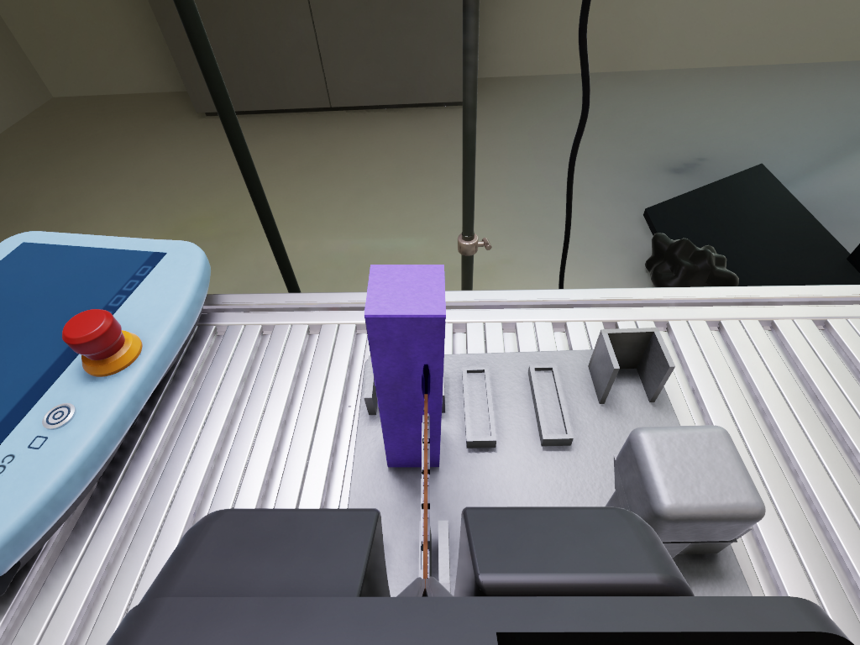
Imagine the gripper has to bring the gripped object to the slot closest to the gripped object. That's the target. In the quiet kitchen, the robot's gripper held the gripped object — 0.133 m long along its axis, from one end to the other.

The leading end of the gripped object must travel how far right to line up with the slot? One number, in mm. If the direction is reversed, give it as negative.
-0.2
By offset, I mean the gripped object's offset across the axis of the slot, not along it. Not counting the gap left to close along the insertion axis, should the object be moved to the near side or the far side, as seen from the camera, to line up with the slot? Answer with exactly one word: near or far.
near
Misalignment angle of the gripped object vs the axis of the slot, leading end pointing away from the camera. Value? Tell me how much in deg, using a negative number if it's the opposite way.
0.4
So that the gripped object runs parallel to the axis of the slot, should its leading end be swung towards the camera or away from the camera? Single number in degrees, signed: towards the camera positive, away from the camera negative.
0.4
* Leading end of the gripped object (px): (426, 412)
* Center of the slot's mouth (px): (425, 384)
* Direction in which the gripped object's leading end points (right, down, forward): [0.00, -0.74, 0.68]
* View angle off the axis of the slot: 55.6°
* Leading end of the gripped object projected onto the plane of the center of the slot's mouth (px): (426, 388)
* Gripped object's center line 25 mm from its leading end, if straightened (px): (426, 465)
